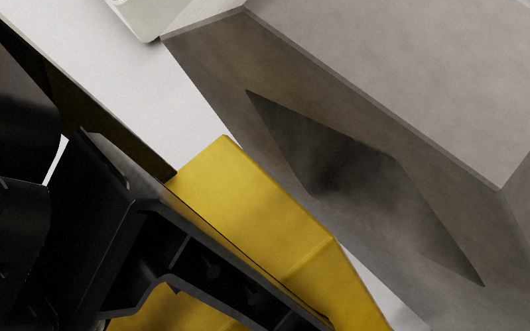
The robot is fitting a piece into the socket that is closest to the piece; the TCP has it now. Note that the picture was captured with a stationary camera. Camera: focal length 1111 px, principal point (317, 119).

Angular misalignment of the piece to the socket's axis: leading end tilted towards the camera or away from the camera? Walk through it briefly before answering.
If it were straight, the piece would be seen about 78° from end-on
It's seen about 83° from end-on
Its rear end leans 83 - 78 = 5° away from the camera, so its leading end points towards the camera
Answer: Towards
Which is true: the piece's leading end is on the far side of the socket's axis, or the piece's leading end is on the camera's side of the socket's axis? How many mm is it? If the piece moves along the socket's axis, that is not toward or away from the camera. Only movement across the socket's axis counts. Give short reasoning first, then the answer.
Leading end at (314, 239), socket at (355, 183)
Gap along the axis ≈ 13.8 mm
Pushed straight in, it lands at (353, 191)
Its miss has a component of 7.7 px away from the camera
Scale that way ≈ 1.21 px/mm
Offset = 7.7 / 1.21 = 6.4 mm
Answer: Far side, 6.4 mm
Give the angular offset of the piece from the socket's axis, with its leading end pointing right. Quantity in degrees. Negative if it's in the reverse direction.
+10
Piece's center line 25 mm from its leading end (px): (225, 315)
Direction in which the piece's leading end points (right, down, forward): [0.76, -0.63, 0.19]
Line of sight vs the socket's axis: 74°
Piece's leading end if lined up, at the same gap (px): (316, 232)
